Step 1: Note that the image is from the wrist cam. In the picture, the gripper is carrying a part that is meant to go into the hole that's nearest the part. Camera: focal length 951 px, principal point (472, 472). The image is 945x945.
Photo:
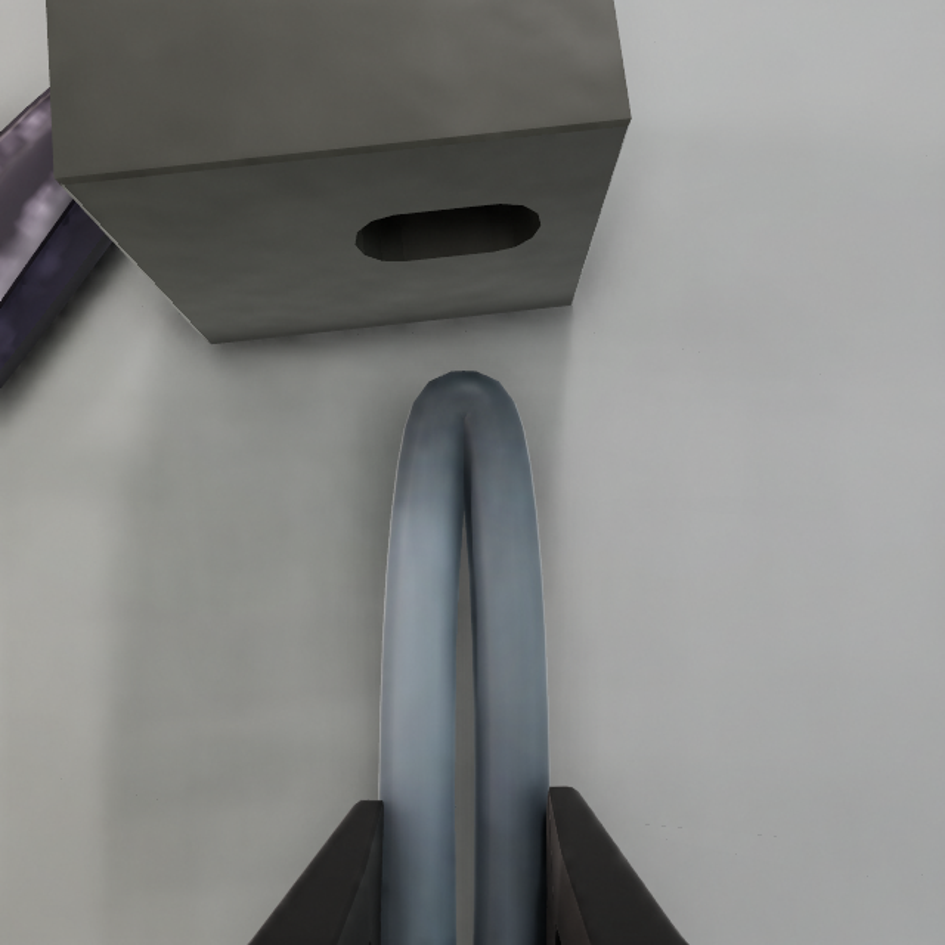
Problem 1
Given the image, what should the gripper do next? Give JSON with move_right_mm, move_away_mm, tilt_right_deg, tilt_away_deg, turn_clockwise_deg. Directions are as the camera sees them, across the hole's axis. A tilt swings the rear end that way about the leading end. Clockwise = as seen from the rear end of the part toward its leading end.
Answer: {"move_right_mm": 0.0, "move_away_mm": -0.6, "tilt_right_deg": 6, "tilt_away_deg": 3, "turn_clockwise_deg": 0}
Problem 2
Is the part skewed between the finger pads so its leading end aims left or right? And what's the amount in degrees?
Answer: 1° left
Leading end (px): (463, 372)
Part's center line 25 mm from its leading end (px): (464, 567)
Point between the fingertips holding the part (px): (464, 838)
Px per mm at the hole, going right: 7.7
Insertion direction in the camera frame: [-0.11, -0.98, 0.16]
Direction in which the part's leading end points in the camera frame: [0.00, -0.98, 0.20]
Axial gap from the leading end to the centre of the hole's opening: 18.5 mm
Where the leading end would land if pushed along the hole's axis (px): (448, 236)
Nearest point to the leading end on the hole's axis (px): (463, 371)
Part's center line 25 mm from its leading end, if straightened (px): (486, 566)
